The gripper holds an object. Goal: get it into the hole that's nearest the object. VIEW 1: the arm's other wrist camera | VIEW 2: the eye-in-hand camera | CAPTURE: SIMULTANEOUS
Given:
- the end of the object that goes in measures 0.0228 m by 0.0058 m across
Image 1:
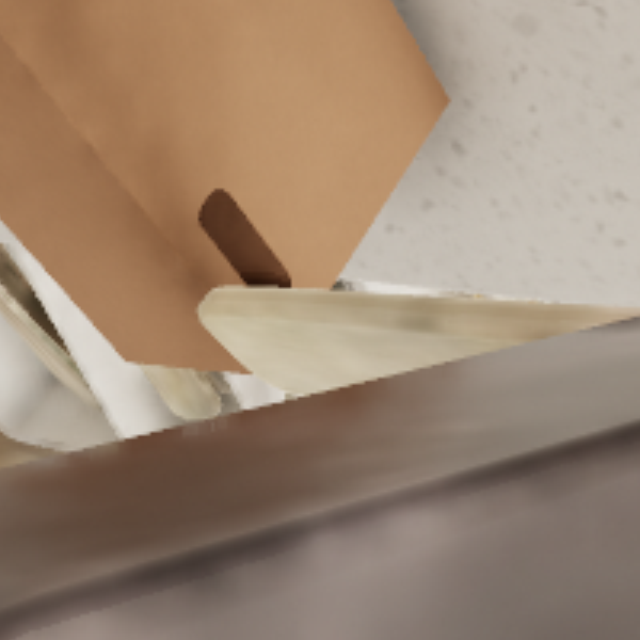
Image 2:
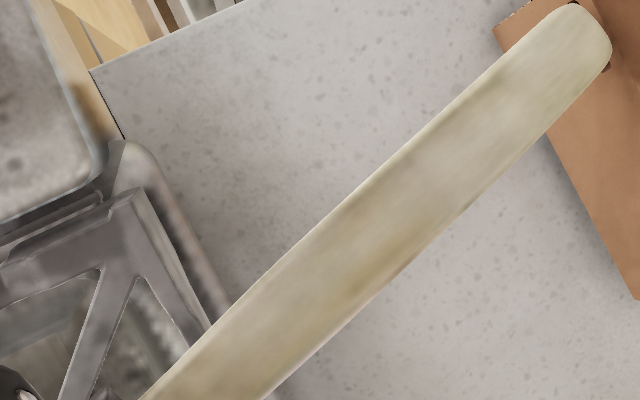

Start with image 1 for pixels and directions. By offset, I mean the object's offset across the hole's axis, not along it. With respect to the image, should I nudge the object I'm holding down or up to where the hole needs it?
up
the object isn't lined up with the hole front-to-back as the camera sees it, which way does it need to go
back, away from the camera
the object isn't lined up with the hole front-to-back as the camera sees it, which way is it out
forward, toward the camera
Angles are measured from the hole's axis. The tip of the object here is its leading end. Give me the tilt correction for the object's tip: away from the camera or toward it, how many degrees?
Toward the camera, 16.1°
